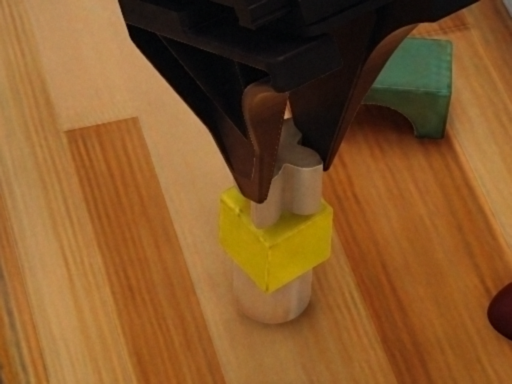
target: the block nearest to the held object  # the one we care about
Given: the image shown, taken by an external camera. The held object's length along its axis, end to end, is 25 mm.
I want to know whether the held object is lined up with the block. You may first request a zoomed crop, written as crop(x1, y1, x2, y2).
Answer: crop(200, 110, 380, 290)
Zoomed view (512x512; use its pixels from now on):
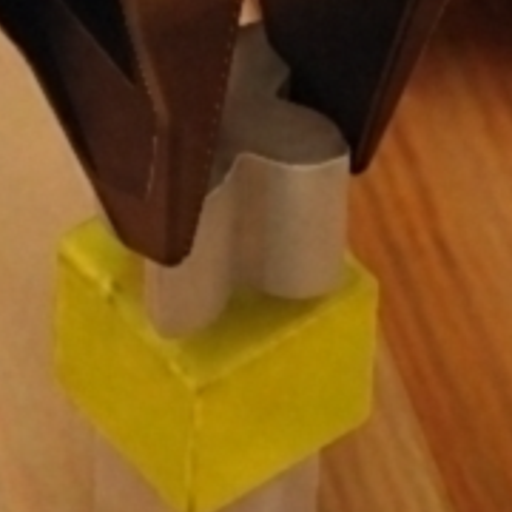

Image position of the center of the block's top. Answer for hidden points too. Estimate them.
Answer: (217, 256)

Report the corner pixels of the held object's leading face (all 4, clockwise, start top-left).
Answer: (89, 201), (273, 147), (347, 288), (160, 344)

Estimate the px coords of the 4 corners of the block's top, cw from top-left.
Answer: (54, 234), (235, 131), (381, 278), (199, 386)

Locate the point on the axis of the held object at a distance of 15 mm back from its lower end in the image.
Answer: (219, 164)

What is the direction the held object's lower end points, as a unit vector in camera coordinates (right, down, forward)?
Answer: [-0.01, 0.64, 0.77]

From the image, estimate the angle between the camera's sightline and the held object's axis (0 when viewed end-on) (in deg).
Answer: 39

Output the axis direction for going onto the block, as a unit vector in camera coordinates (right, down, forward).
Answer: [-0.01, 0.63, 0.77]

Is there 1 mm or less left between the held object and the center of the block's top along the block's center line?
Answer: no

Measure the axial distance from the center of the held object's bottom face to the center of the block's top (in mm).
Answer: 3.1

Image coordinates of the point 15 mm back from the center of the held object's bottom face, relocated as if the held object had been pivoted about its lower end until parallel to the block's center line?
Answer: (220, 165)

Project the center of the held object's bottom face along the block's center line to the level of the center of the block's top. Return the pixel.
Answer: (217, 260)

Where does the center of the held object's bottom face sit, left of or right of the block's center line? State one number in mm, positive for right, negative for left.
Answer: 0.0

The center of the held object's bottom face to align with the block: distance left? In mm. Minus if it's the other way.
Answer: 0.0

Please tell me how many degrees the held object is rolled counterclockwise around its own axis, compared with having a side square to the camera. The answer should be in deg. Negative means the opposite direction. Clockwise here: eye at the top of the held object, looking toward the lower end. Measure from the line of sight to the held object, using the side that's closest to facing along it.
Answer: 23

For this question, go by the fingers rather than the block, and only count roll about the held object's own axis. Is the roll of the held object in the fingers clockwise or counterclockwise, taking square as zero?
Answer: clockwise

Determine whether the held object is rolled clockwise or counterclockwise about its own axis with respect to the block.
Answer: clockwise

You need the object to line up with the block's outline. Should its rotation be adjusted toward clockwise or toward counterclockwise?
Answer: It should be adjusted toward counterclockwise.

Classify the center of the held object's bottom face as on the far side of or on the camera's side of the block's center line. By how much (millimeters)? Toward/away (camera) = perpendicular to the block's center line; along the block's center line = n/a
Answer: 0.6 mm to the camera's side
